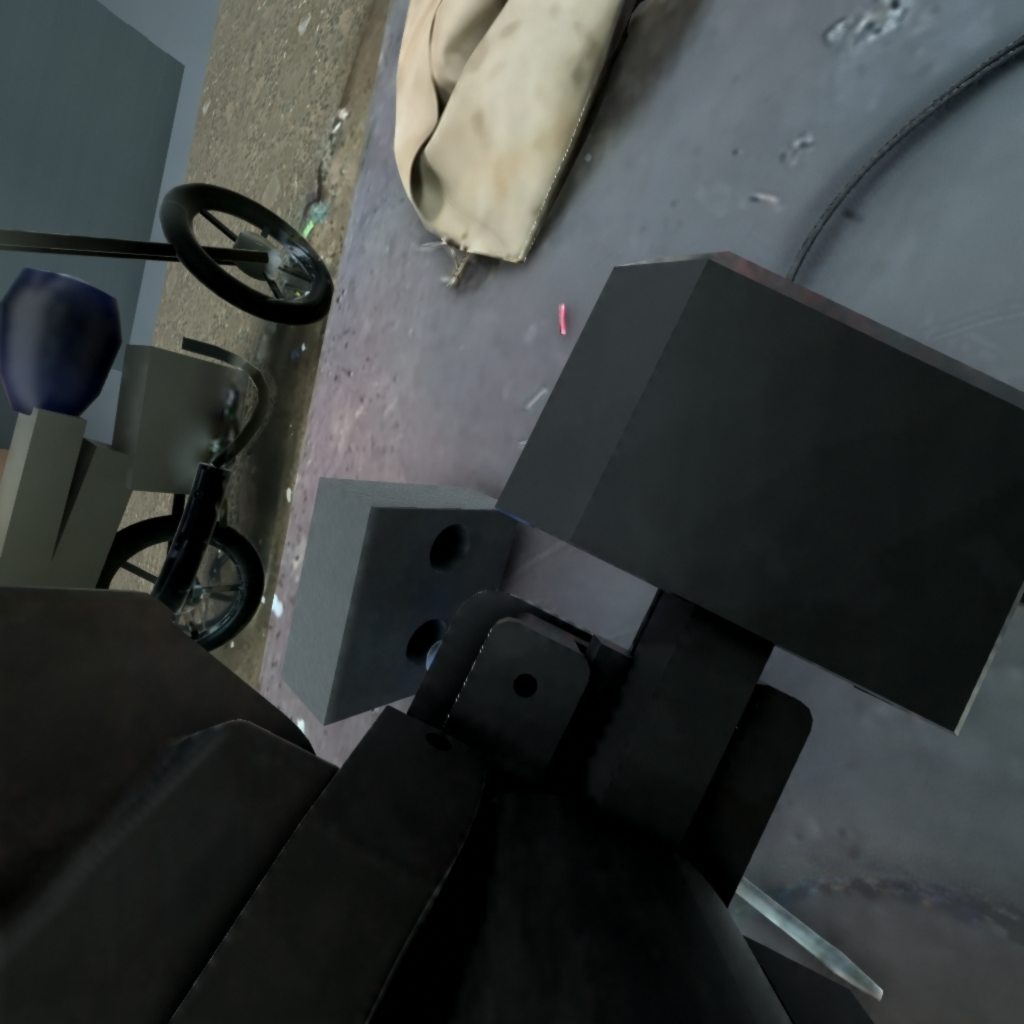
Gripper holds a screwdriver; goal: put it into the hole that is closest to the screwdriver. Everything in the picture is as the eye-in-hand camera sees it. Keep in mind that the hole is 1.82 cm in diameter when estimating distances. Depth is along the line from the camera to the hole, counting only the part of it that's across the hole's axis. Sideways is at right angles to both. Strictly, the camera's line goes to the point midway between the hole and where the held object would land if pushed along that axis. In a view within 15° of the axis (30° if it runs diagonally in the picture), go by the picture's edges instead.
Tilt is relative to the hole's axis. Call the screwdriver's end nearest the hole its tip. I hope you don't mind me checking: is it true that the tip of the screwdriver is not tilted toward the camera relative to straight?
No
